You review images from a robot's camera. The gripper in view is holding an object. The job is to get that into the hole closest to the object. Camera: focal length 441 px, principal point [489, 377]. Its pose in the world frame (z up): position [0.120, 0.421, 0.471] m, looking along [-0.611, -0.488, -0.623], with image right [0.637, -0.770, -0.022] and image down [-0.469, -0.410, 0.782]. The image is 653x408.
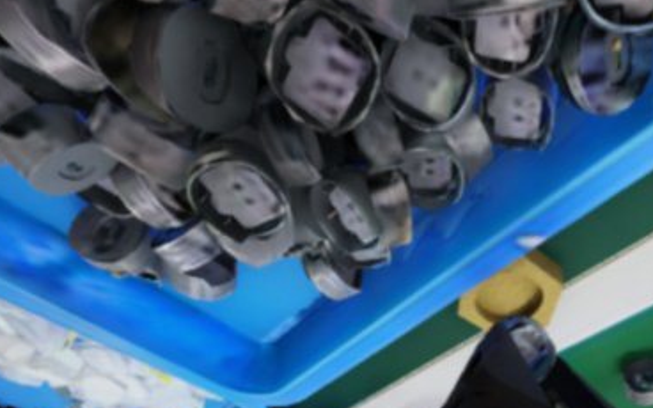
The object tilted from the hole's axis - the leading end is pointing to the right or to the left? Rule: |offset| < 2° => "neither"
Left
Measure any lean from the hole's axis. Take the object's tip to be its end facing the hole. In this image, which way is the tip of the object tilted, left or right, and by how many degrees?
Left, 10 degrees
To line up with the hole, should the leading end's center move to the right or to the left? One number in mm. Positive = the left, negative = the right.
2.5
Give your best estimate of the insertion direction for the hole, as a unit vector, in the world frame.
[0.00, 0.00, -1.00]
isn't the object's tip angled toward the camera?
no
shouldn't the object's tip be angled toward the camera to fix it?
yes
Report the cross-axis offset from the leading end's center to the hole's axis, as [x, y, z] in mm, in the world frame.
[-8.4, -4.2, 0.0]
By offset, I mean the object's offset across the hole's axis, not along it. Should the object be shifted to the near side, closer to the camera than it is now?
No
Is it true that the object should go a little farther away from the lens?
Yes
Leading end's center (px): [515, 347]
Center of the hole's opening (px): [508, 301]
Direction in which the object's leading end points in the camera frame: [-0.14, -0.49, 0.86]
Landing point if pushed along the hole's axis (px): [513, 286]
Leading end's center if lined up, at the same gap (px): [509, 362]
